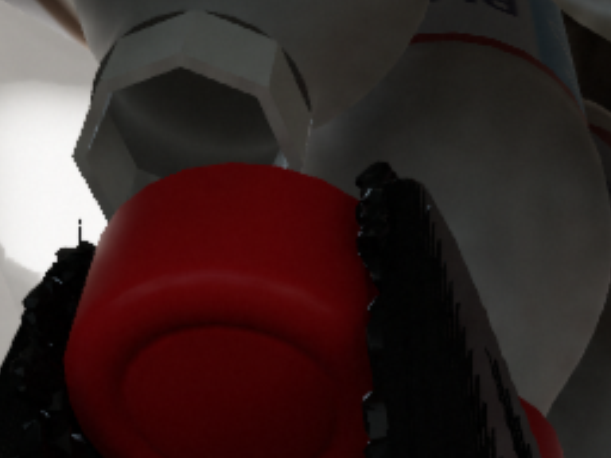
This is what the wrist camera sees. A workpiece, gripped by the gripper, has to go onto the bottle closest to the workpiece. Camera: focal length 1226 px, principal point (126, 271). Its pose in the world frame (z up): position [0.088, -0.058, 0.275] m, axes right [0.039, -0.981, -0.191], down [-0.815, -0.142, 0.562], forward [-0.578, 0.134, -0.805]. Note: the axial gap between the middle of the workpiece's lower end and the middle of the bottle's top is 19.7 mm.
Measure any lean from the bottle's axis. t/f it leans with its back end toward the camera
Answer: false

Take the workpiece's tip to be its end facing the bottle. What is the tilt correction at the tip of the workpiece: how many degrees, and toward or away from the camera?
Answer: 5° away from the camera

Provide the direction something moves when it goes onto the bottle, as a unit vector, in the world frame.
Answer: [0.00, 0.00, -1.00]

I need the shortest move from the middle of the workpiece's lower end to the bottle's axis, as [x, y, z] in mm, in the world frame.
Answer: [1.7, 9.2, 0.0]

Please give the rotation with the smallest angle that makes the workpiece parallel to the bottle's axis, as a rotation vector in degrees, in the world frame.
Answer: [0, 5, 0]

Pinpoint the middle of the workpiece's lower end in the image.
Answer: (250, 296)

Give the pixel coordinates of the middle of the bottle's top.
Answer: (184, 160)

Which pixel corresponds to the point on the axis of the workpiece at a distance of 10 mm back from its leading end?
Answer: (236, 373)

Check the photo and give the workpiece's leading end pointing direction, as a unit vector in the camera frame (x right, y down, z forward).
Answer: [0.20, -0.63, 0.75]

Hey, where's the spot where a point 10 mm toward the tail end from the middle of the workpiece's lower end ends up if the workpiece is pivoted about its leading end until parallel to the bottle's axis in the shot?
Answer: (237, 365)

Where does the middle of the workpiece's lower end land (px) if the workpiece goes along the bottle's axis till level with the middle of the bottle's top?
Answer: (271, 186)
